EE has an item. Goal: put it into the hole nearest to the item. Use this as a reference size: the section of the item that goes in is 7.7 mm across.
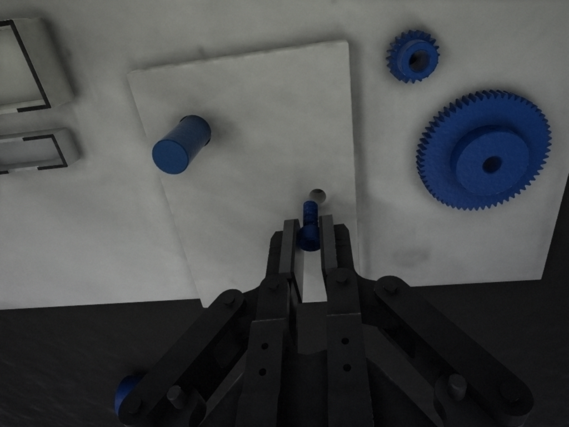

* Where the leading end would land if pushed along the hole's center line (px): (310, 203)
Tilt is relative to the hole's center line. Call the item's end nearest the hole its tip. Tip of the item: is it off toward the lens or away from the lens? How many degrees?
Toward the lens, 18.2°
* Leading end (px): (310, 205)
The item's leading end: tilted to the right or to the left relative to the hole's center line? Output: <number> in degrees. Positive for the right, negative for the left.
-0.7
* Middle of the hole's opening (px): (317, 196)
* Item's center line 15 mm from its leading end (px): (310, 226)
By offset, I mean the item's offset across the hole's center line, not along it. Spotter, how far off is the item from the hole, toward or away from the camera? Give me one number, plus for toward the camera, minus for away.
-3.9 mm
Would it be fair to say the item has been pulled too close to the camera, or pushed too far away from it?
pushed
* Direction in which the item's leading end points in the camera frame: [0.04, -0.74, 0.67]
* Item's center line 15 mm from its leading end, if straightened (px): (310, 219)
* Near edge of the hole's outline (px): (317, 189)
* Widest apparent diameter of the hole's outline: 17 px
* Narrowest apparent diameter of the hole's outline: 15 px
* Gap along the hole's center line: 2.3 mm
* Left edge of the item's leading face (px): (303, 205)
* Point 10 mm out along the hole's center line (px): (317, 205)
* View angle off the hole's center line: 27.1 deg
